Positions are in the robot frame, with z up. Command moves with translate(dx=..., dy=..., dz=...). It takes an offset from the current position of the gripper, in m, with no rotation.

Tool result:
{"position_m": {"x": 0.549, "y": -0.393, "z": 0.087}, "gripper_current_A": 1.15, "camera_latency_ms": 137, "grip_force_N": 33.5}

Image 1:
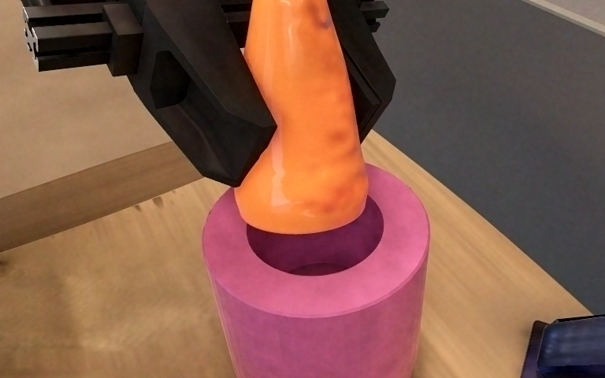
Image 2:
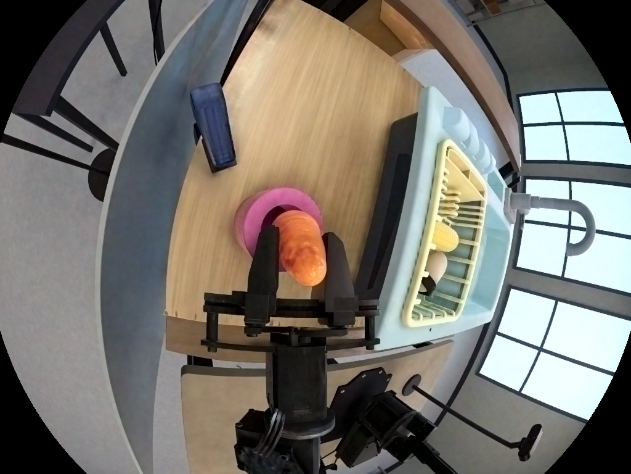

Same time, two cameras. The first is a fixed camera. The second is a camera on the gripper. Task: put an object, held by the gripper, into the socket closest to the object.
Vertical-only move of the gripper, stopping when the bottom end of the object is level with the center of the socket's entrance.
translate(dx=0.000, dy=0.000, dz=-0.006)
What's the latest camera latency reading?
137 ms
